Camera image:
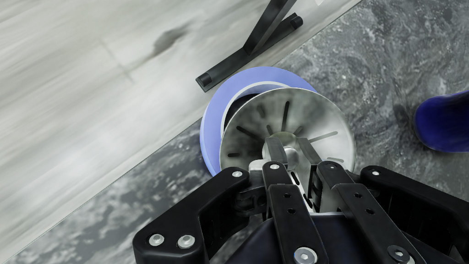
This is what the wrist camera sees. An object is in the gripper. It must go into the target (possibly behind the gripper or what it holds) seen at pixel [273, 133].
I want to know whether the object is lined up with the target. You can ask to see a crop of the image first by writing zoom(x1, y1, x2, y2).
zoom(170, 14, 420, 264)
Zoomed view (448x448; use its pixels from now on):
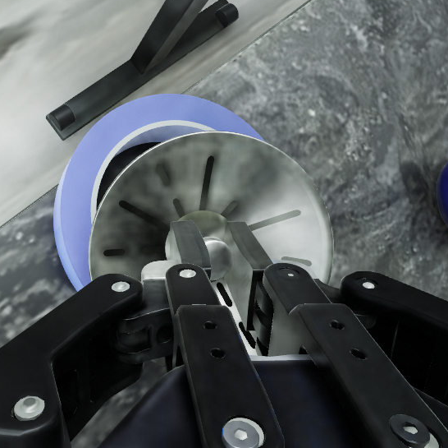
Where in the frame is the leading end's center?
(201, 246)
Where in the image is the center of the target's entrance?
(185, 213)
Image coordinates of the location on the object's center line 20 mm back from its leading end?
(214, 257)
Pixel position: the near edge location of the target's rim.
(98, 235)
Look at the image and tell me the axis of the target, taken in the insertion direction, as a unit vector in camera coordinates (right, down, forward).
[-0.25, 0.15, 0.96]
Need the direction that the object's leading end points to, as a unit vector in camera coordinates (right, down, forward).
[-0.03, -0.12, 0.99]
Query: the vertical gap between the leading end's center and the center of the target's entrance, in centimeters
1.7 cm
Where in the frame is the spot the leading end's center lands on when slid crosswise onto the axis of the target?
(202, 207)
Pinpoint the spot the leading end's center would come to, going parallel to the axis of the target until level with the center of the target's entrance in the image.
(184, 249)
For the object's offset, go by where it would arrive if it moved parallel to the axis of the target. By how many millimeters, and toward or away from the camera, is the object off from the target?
5 mm toward the camera.
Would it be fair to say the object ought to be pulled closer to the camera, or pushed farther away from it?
pushed
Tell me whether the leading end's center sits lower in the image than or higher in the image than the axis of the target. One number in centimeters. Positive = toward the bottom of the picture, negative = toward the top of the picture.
+1.4
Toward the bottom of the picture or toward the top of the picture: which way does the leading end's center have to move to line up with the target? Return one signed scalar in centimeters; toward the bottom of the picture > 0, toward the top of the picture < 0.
-1.4
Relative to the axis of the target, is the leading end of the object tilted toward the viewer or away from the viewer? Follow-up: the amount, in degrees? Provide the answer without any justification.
Away, 16.4°
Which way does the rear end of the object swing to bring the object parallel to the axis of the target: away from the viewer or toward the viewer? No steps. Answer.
Away
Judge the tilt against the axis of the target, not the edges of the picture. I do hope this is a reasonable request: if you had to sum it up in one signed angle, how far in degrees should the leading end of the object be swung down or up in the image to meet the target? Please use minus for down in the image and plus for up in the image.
-11.5°
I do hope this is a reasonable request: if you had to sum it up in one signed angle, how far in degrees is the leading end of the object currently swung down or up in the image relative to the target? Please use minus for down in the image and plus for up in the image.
+11.5°
